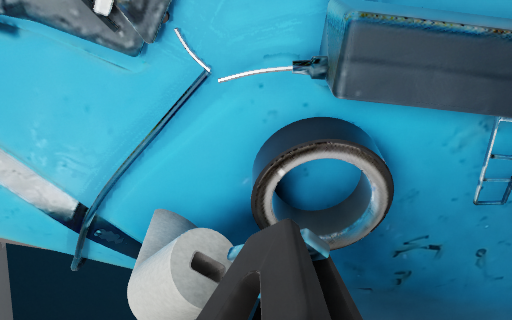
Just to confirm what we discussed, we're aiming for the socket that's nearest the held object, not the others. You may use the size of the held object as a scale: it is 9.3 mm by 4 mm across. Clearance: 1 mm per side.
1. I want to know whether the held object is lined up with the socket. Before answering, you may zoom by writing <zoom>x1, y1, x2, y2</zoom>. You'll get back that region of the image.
<zoom>140, 110, 350, 320</zoom>
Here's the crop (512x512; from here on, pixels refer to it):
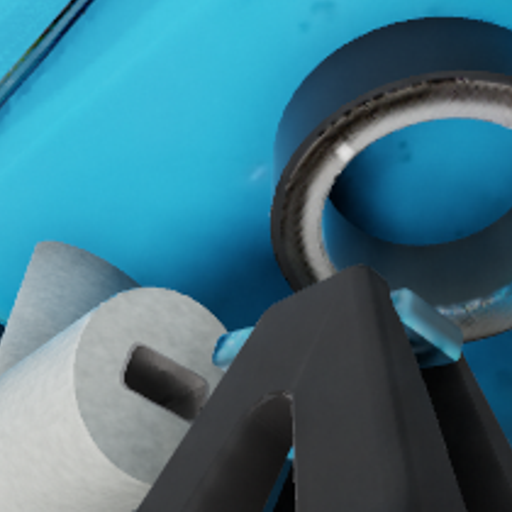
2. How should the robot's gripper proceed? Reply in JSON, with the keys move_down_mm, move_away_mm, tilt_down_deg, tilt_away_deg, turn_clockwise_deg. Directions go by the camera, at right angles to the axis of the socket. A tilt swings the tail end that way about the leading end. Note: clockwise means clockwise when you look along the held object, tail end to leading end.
{"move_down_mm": -2.5, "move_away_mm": 0.4, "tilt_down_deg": -10, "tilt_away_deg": -1, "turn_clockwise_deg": 1}
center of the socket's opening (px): [165, 383]
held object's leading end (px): [240, 366]
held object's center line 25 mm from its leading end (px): [403, 332]
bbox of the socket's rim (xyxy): [120, 341, 208, 424]
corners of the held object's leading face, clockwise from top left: [216, 332], [274, 369], [264, 401], [205, 363]
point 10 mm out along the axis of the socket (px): [208, 360]
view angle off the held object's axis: 40 degrees
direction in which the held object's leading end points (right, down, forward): [-0.66, 0.30, 0.68]
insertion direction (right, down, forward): [-0.58, 0.45, 0.68]
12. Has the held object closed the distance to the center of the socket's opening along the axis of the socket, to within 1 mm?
no
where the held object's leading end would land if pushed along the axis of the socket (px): [172, 402]
